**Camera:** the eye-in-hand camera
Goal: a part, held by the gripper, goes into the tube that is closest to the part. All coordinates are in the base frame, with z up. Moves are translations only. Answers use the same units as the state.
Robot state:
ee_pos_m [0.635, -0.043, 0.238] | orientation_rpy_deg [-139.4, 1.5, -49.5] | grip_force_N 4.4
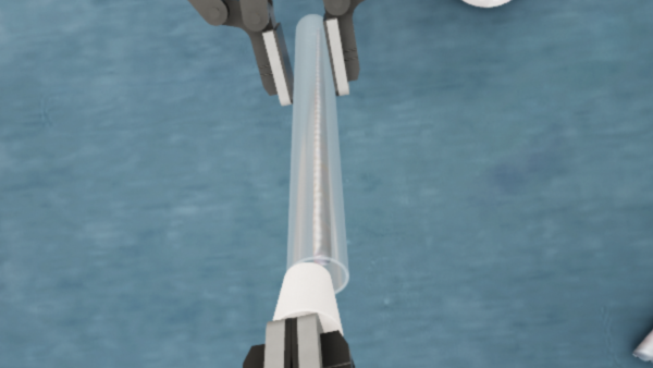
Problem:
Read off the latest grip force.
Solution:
4.4 N

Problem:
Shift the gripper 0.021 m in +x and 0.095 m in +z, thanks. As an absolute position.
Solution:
[0.656, -0.043, 0.333]
